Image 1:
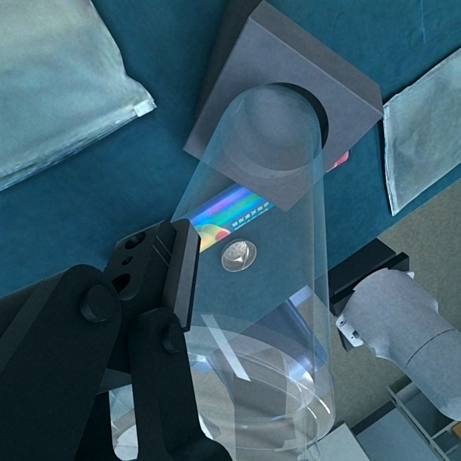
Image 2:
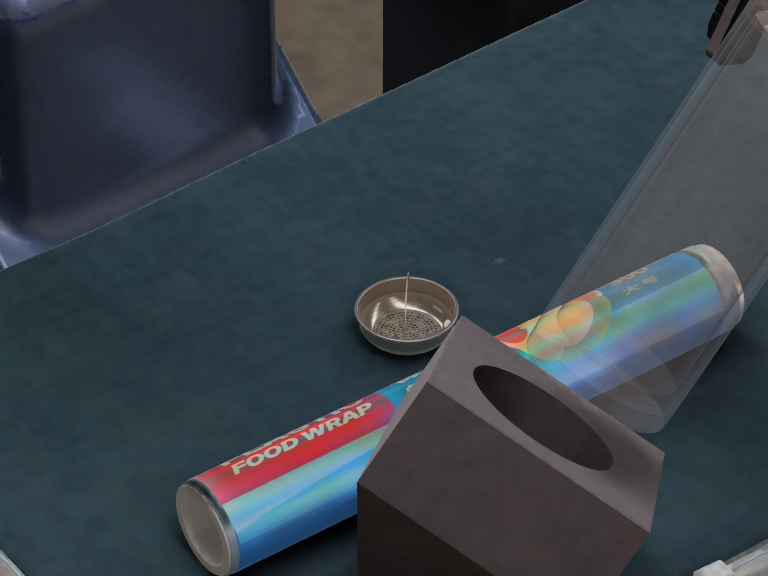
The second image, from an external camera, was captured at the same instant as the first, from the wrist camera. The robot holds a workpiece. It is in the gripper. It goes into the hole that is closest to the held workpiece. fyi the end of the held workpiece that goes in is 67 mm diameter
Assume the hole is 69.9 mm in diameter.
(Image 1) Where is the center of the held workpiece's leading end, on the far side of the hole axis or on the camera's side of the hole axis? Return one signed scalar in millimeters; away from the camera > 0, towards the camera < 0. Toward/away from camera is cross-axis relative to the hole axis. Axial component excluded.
-8.4
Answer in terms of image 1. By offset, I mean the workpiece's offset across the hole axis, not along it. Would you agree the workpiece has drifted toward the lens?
Yes
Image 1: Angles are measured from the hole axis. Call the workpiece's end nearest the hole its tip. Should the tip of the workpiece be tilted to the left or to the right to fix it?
The tip should be tilted to the right.
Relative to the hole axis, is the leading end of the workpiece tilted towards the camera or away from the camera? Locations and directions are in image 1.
Away
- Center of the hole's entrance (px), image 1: [279, 130]
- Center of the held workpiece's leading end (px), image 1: [268, 135]
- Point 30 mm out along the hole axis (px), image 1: [273, 152]
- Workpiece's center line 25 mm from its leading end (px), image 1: [265, 154]
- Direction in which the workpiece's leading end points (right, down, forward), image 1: [0.18, -0.66, 0.73]
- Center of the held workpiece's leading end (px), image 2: [594, 383]
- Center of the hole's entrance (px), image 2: [543, 417]
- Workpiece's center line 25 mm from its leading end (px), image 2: [627, 335]
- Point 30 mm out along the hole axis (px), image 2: [584, 360]
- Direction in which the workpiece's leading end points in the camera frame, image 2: [-0.50, 0.79, 0.34]
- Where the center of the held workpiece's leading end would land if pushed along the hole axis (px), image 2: [559, 432]
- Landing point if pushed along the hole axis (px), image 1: [274, 118]
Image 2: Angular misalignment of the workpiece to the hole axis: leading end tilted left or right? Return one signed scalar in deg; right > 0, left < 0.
1
